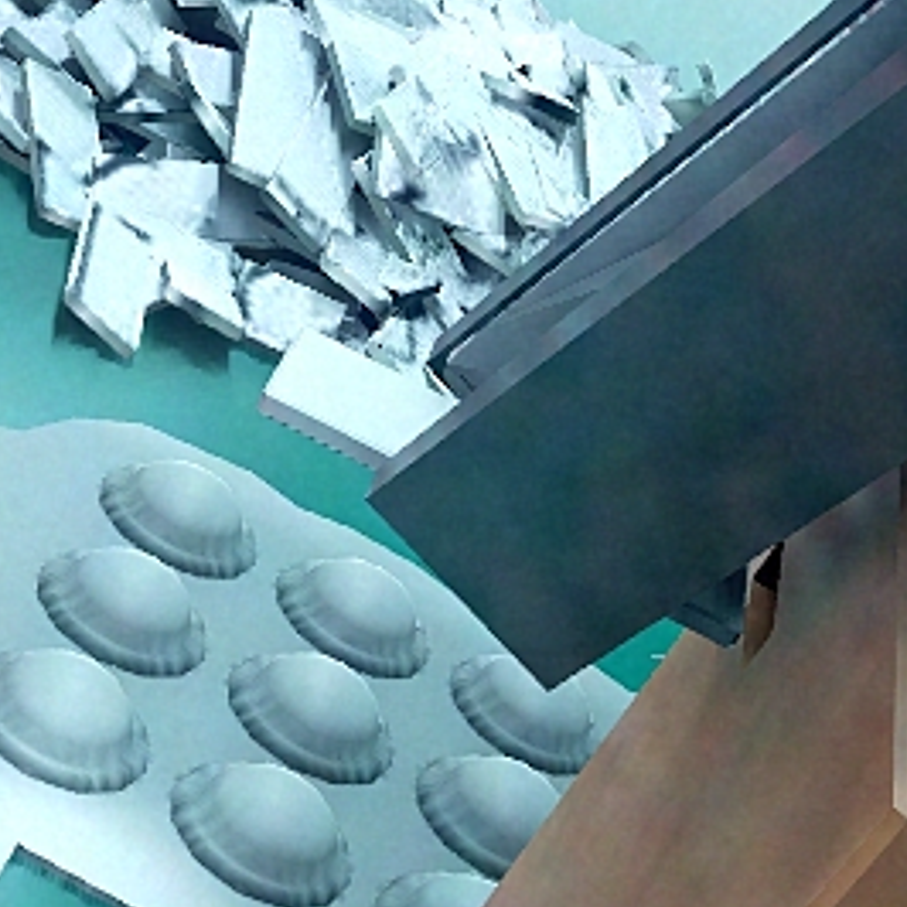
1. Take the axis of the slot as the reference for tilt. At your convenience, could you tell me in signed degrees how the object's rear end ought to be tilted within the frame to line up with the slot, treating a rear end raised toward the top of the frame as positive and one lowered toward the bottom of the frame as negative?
+3°
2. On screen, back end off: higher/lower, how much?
Lower, 3°
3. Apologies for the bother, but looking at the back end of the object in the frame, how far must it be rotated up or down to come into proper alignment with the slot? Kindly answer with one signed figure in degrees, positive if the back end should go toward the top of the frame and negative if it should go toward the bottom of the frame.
+3°
